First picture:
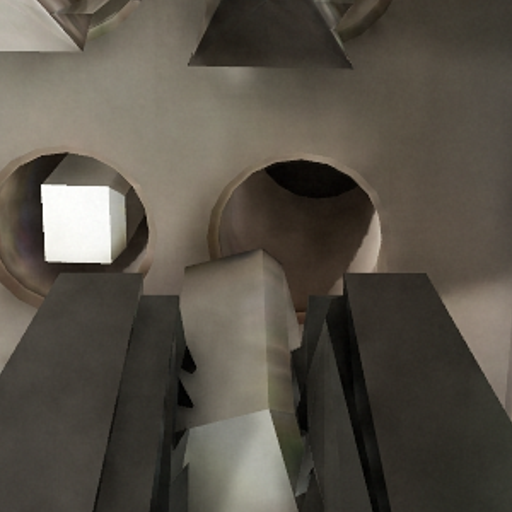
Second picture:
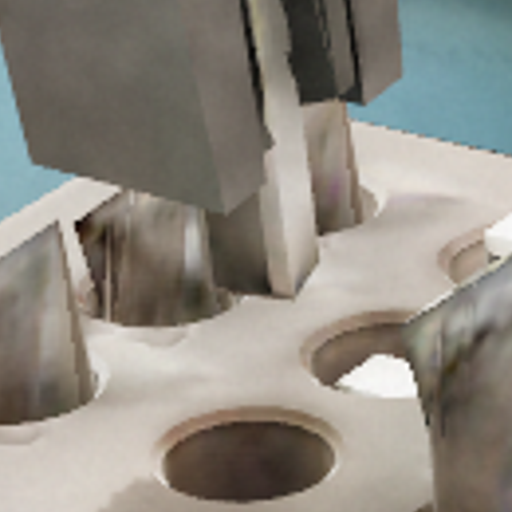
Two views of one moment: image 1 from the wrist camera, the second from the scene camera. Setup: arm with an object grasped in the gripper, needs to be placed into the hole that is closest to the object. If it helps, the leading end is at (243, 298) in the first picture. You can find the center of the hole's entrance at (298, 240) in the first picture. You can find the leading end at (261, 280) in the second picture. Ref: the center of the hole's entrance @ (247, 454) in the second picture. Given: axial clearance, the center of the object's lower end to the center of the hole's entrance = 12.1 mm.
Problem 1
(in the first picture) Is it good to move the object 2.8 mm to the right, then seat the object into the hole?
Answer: Not yet. Swing the object's tail end 5° to the left and 3° further from the camera, pivoting on its leading end. Then make that move, and push it straight in.
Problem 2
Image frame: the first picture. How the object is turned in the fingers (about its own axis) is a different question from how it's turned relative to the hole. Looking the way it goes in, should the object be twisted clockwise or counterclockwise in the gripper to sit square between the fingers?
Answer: It should be twisted clockwise in the gripper.
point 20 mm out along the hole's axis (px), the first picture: (277, 356)
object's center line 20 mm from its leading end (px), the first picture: (242, 441)
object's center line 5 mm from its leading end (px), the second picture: (253, 217)
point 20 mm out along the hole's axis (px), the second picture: (223, 189)
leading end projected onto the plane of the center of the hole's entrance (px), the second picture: (275, 438)
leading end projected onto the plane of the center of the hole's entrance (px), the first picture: (260, 235)
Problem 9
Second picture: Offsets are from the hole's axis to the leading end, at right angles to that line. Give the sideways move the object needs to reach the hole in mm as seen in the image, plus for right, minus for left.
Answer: -2.0 mm
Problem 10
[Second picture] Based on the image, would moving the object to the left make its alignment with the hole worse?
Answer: No
